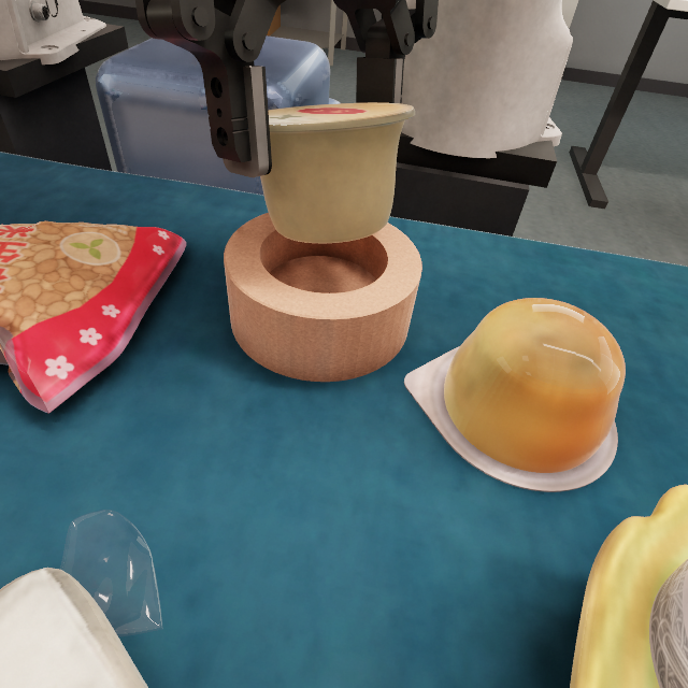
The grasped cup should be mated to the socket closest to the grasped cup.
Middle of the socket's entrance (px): (324, 253)
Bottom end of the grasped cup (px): (331, 225)
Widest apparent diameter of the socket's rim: 129 px
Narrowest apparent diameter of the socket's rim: 72 px
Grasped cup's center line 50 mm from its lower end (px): (324, 111)
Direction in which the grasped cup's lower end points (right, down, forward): [0.05, 0.86, 0.51]
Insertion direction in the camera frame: [-0.08, 0.71, 0.70]
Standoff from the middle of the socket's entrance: 13 mm
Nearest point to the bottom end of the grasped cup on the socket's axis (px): (325, 229)
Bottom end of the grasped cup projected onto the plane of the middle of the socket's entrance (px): (330, 249)
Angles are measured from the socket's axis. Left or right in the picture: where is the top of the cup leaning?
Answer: Left
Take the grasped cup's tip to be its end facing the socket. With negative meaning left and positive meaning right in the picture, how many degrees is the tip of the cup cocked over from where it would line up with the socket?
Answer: 8°
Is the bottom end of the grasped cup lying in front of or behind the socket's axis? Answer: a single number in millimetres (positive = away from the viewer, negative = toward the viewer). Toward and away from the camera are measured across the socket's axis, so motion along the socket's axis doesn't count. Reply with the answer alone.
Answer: 4
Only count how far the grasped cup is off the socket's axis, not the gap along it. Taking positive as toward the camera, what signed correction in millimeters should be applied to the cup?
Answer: +4 mm
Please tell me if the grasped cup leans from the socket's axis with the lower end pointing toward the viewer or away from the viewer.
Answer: Toward
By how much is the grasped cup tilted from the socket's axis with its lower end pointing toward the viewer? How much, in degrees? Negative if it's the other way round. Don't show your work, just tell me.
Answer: 14
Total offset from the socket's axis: 5 mm
